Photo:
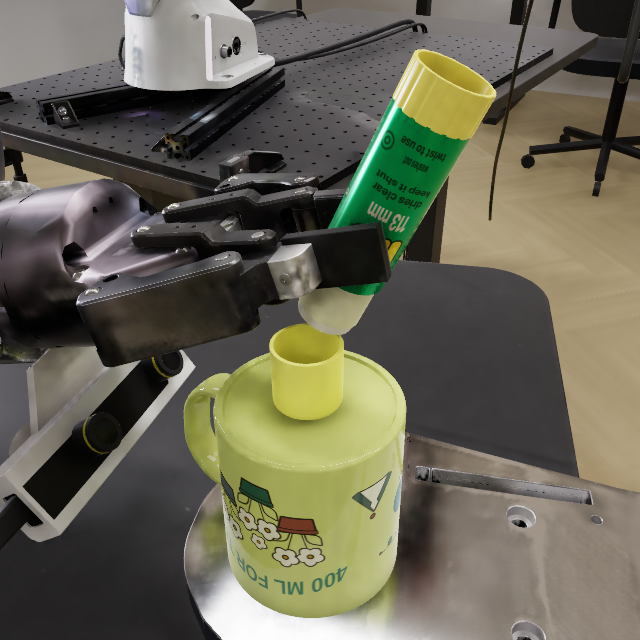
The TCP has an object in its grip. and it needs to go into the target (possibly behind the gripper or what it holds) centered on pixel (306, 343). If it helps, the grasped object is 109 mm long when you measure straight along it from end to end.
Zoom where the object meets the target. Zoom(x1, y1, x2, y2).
zoom(250, 120, 610, 480)
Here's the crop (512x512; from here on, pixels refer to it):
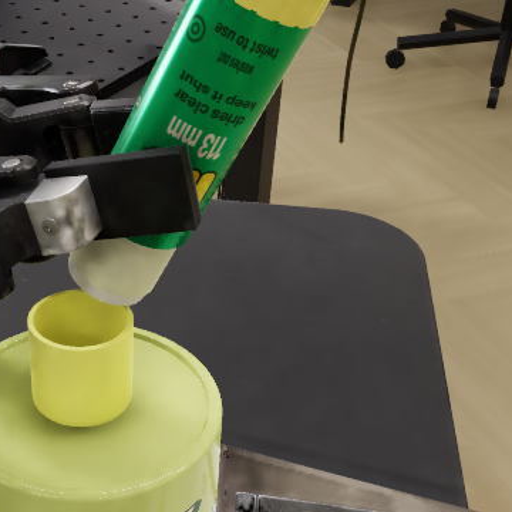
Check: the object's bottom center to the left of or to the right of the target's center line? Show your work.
Bottom at (106,277), target at (80,318)
Gap along the axis ≈ 7.9 mm
Pushed straight in, it lands at (106,299)
Its miss has a component of 26.2 px right
Scale that way ≈ 3.39 px/mm
Offset = 26.2 / 3.39 = 7.7 mm
Answer: right
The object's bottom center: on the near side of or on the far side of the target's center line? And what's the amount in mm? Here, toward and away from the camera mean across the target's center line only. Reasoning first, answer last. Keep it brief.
Bottom at (106,277), target at (80,318)
Gap along the axis ≈ 7.9 mm
Pushed straight in, it lands at (106,299)
Its miss has a component of 18.5 px to the far side
Scale that way ≈ 1.93 px/mm
Offset = 18.5 / 1.93 = 9.6 mm
Answer: far side, 9.6 mm
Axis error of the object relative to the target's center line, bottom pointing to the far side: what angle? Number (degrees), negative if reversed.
7
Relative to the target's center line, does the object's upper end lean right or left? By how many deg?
right, 23°
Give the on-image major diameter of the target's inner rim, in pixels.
94 px
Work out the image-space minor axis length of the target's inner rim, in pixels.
54 px
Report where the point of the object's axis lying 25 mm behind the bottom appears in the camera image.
(140,213)
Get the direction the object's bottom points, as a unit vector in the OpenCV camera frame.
[-0.38, 0.71, 0.59]
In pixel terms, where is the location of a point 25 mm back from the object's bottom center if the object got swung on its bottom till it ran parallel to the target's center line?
(105,202)
